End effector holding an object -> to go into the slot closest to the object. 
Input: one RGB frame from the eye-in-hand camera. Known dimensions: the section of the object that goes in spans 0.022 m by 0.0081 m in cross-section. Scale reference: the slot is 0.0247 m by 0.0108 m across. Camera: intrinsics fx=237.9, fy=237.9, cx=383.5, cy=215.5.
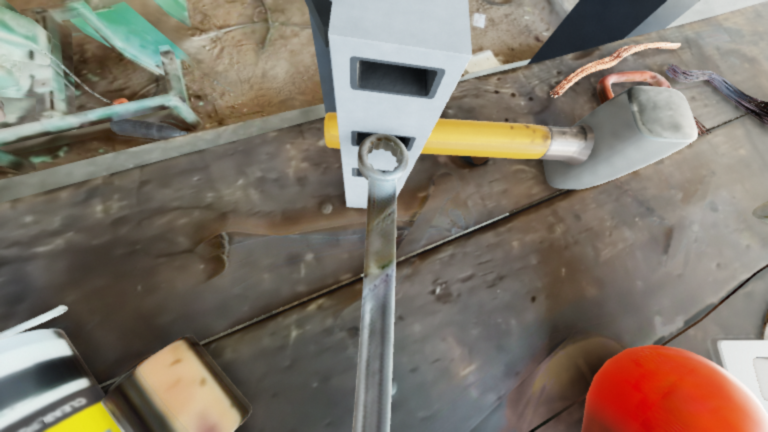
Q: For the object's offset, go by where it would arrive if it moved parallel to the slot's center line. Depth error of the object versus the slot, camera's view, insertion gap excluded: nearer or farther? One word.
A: nearer
